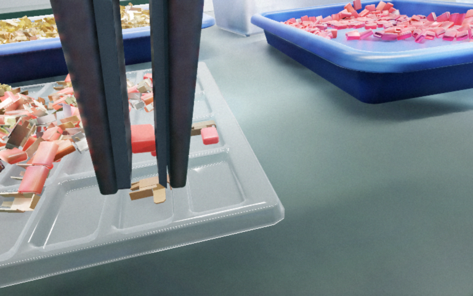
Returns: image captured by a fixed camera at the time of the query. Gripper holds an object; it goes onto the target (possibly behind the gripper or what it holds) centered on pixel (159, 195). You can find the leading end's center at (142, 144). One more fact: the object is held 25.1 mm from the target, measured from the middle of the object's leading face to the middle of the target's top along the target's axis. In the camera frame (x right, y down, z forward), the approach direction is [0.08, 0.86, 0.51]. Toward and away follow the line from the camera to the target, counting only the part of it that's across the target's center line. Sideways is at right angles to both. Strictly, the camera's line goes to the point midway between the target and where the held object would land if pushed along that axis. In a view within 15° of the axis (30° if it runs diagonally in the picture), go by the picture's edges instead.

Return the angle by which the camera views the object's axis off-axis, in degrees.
61

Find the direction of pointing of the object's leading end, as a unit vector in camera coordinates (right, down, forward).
[-0.10, 0.86, 0.49]

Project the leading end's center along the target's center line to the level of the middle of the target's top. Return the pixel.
(160, 205)

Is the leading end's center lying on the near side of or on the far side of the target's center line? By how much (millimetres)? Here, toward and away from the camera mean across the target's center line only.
5.8 mm to the near side

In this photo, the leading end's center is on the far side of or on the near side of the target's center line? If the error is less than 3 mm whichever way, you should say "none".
Near side

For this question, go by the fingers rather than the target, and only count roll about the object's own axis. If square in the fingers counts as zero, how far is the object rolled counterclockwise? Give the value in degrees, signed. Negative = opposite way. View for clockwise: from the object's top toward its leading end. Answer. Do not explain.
+4

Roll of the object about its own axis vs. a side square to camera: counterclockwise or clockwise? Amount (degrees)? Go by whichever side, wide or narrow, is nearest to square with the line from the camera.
3° counterclockwise

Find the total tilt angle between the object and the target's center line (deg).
10
